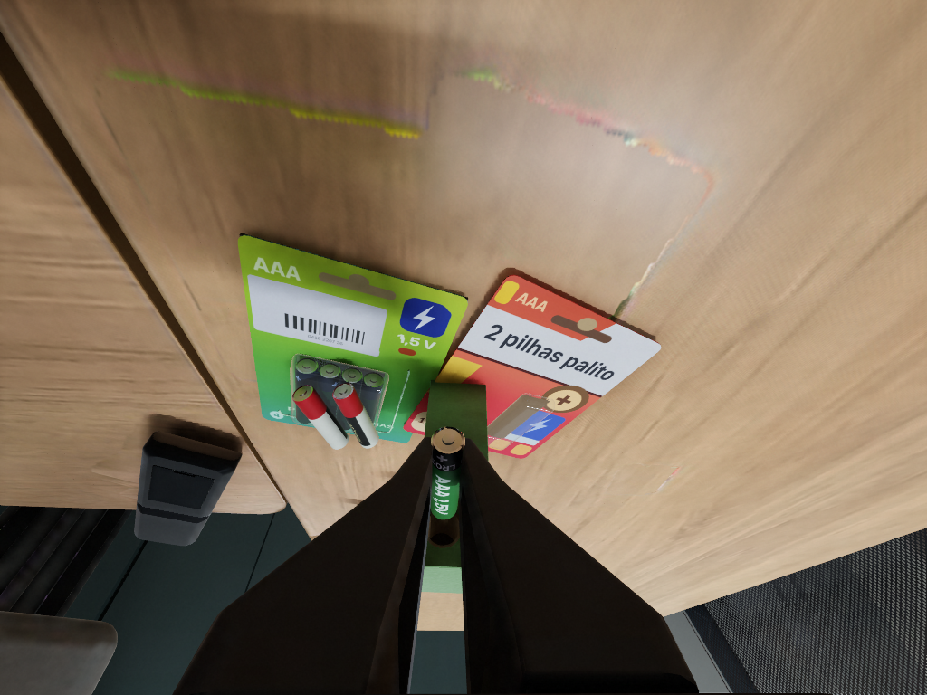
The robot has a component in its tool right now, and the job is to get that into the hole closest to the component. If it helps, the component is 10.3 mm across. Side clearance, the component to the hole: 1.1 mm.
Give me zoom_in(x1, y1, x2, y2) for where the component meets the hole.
zoom_in(390, 450, 530, 590)
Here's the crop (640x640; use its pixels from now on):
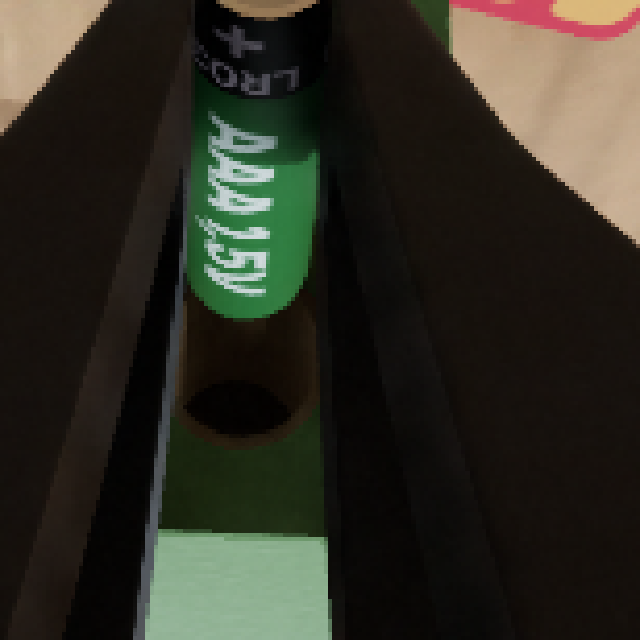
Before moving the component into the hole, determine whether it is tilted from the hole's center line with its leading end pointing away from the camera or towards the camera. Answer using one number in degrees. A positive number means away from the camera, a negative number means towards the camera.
-4
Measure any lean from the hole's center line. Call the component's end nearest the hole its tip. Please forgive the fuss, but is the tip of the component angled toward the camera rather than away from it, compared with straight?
Yes
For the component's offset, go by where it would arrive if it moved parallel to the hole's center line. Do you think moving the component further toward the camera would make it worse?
No
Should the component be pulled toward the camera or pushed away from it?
pulled
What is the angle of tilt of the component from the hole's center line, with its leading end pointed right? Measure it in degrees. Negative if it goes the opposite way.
1
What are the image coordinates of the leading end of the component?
(246, 259)
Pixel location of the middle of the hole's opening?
(243, 352)
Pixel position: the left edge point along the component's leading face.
(184, 254)
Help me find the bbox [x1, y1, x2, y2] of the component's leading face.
[184, 199, 308, 322]
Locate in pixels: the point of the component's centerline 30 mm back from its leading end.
(259, 64)
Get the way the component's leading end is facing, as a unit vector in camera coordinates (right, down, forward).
[-0.07, 0.76, 0.65]
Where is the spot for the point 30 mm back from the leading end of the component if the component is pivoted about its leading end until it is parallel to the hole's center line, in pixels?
(261, 91)
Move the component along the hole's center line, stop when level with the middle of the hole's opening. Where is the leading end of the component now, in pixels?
(245, 270)
